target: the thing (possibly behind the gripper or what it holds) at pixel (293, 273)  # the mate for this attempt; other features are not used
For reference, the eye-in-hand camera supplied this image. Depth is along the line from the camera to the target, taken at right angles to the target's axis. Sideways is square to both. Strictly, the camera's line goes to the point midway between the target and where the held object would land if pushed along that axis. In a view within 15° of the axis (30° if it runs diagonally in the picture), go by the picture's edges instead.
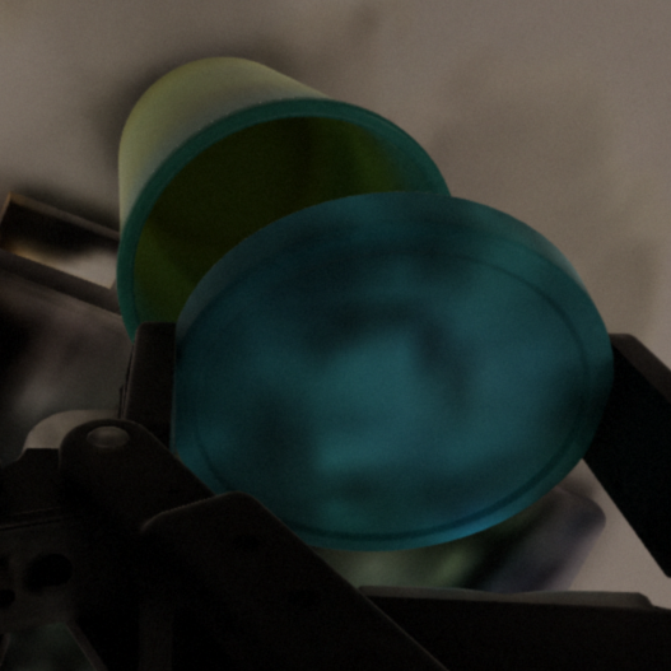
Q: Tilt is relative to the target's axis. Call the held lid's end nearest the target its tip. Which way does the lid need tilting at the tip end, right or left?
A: Left

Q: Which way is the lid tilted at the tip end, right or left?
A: Right

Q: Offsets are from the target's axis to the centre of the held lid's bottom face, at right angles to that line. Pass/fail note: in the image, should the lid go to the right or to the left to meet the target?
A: To the left

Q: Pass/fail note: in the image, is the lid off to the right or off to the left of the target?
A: Off to the right

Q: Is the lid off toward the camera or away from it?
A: away

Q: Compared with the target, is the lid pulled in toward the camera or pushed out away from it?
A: Pushed out

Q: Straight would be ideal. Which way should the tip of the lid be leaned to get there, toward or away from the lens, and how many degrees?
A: Away from the lens, 3.5°

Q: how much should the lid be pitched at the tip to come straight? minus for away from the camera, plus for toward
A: -3.5°

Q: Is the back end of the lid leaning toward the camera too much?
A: No
